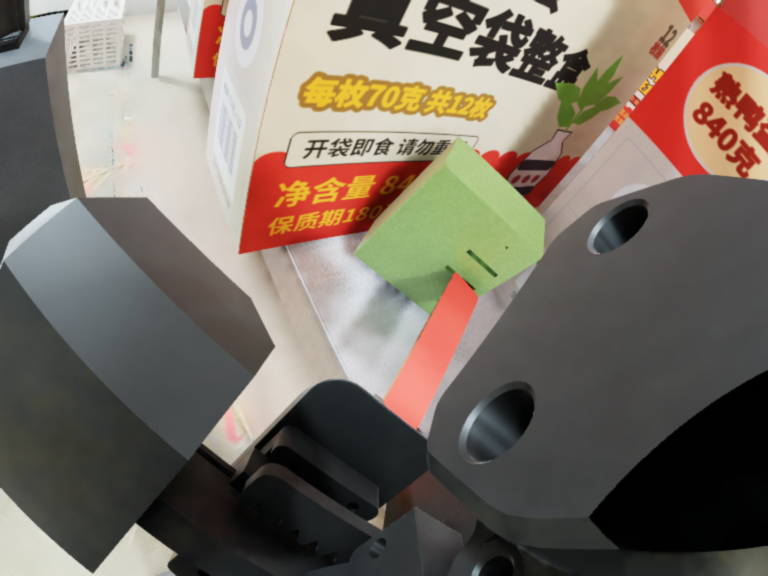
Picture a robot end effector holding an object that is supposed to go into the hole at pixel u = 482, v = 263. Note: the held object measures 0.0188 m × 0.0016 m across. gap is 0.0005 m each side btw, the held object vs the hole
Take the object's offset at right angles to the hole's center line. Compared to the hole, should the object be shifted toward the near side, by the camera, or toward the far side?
Toward the near side, 12.8 mm.

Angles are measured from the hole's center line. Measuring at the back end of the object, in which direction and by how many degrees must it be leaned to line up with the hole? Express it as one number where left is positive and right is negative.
-6°

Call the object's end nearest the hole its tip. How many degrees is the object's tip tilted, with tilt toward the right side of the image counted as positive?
6°

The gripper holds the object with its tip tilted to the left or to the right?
The tip is tilted to the right.

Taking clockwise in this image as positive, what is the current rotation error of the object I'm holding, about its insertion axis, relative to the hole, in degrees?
+5°

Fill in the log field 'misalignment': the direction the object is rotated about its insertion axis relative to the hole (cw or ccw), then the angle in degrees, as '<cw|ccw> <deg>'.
cw 5

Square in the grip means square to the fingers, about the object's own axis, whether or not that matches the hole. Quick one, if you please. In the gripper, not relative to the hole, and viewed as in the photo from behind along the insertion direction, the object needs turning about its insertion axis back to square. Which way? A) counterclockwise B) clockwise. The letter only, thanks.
A

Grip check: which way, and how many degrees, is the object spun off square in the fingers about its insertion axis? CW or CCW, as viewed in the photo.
CW 5°

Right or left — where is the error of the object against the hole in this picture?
Left

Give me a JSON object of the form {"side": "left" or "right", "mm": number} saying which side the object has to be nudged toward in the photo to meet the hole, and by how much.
{"side": "right", "mm": 4.7}
